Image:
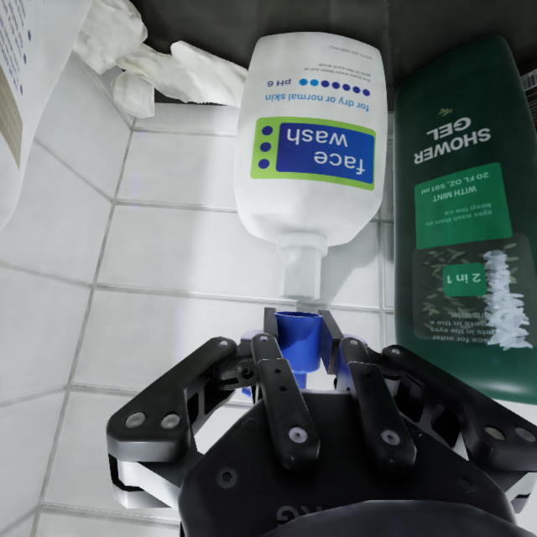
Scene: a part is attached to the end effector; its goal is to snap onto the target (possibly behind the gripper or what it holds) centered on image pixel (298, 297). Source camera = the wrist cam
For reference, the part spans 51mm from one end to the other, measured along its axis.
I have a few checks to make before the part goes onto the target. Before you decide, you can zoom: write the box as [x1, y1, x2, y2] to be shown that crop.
[240, 280, 380, 420]
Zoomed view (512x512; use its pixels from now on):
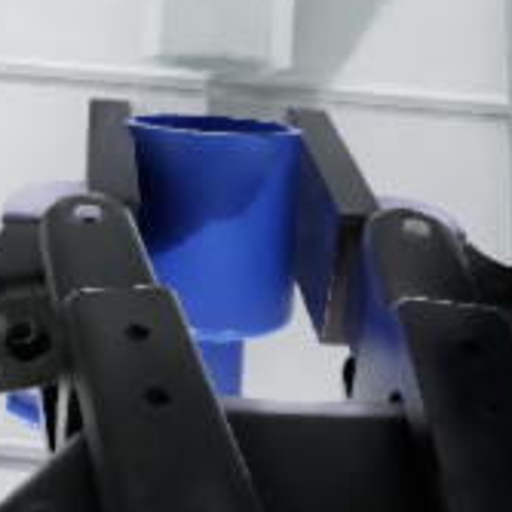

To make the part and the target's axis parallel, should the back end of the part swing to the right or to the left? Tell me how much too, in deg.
left, 1 degree

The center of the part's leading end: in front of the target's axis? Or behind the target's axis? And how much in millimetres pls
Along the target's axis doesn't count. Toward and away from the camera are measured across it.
Can't tell exactly from this view: somewhere between 10 mm in front and 5 mm behind. I'd look again from closer, or from another side.

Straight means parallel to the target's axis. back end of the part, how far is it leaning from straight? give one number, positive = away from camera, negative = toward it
+11°

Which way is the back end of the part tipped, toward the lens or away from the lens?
Away from the lens

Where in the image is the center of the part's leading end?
(211, 123)

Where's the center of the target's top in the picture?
(215, 63)

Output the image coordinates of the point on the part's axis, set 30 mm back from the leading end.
(203, 307)

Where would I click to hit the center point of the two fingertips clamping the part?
(200, 156)

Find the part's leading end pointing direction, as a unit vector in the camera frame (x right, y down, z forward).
[0.05, -1.00, 0.06]

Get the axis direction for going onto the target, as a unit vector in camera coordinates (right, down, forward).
[0.09, -0.97, 0.24]

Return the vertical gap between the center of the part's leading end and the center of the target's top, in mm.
10 mm

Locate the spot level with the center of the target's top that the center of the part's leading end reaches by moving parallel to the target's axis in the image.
(214, 63)
